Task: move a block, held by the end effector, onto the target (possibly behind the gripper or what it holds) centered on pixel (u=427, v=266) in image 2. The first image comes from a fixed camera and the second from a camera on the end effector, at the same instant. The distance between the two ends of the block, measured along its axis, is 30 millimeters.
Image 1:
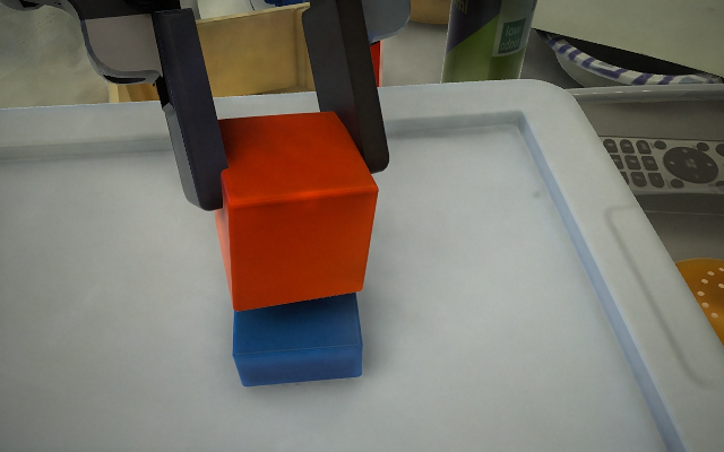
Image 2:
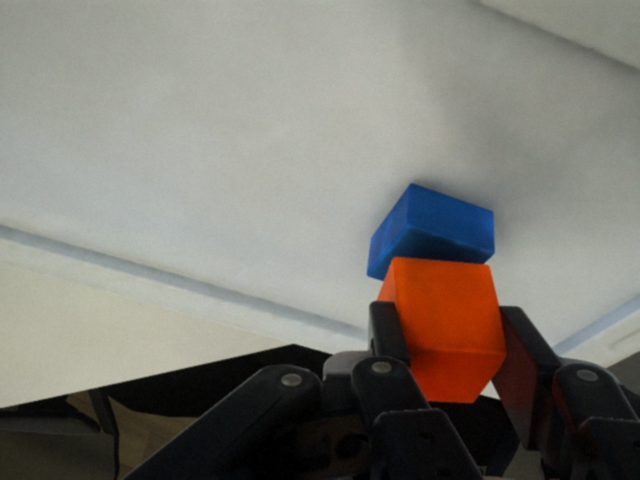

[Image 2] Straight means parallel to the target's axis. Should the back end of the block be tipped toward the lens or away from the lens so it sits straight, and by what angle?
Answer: Away from the lens, 4°
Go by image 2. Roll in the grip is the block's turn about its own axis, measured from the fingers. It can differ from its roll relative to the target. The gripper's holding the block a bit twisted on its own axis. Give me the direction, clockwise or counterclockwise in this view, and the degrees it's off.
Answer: Clockwise, 8°
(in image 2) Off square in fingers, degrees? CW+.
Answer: +8°
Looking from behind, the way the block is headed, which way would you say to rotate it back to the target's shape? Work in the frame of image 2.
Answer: Clockwise.
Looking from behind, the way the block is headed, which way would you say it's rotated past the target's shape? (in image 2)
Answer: Counterclockwise.
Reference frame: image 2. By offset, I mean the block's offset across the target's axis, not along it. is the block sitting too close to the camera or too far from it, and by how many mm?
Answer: too close to the camera, 3.3 mm
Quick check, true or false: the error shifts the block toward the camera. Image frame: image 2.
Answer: True
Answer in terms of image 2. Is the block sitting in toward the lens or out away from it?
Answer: in
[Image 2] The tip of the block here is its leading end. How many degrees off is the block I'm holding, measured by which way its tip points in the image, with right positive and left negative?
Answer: -9°
